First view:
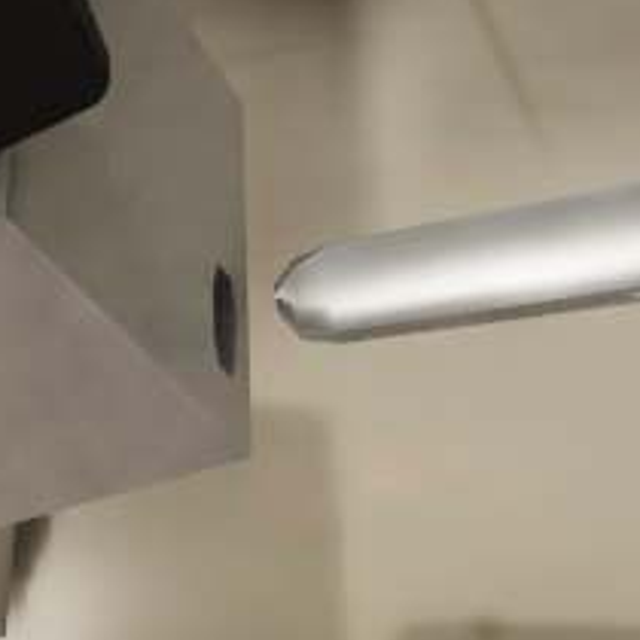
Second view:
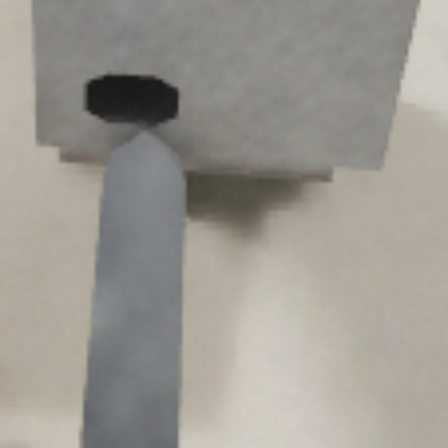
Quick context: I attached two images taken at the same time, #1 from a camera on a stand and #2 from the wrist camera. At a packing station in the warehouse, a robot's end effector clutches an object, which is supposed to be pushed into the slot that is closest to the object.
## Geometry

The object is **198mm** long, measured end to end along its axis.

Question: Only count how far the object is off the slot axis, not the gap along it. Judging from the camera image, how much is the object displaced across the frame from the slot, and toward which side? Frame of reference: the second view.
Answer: 2.3 mm toward the right
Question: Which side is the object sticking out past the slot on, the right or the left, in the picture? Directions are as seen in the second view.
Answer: right
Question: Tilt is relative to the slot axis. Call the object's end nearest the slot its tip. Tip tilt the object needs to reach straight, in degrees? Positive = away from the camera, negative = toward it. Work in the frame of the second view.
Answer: +12°
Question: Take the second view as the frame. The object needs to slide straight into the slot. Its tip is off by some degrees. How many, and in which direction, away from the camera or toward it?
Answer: 12 degrees, toward the camera.
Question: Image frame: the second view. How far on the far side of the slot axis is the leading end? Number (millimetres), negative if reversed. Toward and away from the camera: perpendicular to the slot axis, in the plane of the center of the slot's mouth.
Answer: 2.5
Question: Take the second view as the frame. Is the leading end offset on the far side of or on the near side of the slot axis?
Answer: far side
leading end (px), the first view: [279, 302]
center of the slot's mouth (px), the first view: [225, 320]
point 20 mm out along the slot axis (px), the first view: [408, 263]
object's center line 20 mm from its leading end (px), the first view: [473, 269]
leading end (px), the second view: [146, 149]
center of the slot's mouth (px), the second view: [131, 100]
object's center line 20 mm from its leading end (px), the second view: [138, 282]
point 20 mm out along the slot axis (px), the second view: [126, 195]
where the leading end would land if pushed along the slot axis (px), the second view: [147, 126]
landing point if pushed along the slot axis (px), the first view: [236, 315]
